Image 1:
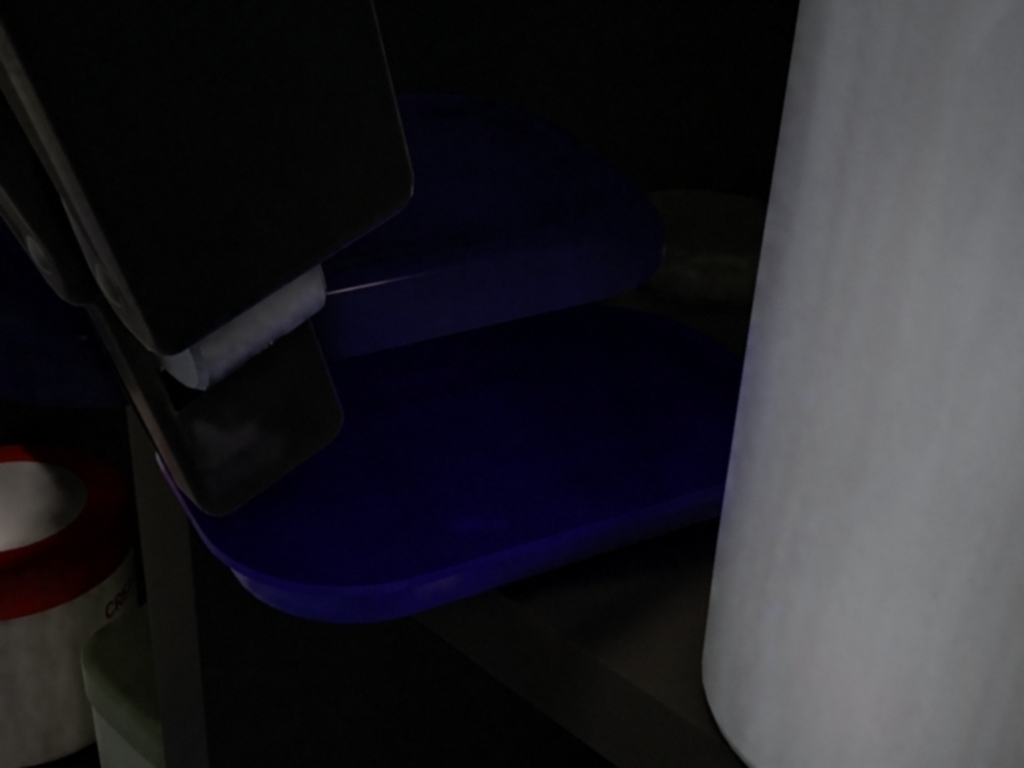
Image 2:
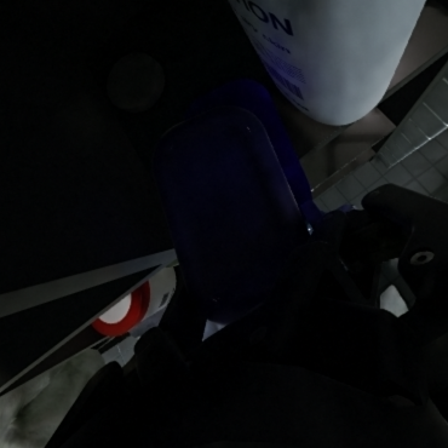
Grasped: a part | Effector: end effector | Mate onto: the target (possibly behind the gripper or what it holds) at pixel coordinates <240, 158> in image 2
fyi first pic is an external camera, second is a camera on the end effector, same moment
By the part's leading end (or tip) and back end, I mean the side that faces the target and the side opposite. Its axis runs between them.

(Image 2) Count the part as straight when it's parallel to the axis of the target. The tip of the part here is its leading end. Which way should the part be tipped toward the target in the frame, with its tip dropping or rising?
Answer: rising

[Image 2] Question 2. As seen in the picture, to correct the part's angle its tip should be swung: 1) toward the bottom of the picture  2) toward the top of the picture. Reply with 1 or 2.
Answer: 2

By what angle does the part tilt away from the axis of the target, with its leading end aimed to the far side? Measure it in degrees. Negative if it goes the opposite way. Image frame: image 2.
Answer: 5.5

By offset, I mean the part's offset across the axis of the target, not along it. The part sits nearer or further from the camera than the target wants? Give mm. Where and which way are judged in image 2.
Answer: Nearer, 11 mm.

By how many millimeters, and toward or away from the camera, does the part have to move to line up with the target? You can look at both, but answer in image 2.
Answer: 11 mm away from the camera.
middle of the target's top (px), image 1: (494, 416)
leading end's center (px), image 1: (304, 233)
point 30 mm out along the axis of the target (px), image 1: (502, 257)
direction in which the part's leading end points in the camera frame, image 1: [-0.08, 0.83, 0.56]
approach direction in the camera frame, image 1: [-0.05, 0.88, 0.47]
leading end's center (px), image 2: (227, 207)
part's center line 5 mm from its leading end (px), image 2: (225, 207)
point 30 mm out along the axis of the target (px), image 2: (225, 151)
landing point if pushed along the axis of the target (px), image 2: (246, 207)
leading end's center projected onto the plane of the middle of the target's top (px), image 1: (310, 434)

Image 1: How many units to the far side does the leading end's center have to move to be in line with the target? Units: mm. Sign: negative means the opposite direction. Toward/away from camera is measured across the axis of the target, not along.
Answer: 7

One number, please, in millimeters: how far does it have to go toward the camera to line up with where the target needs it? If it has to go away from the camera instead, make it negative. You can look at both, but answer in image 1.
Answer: -7 mm
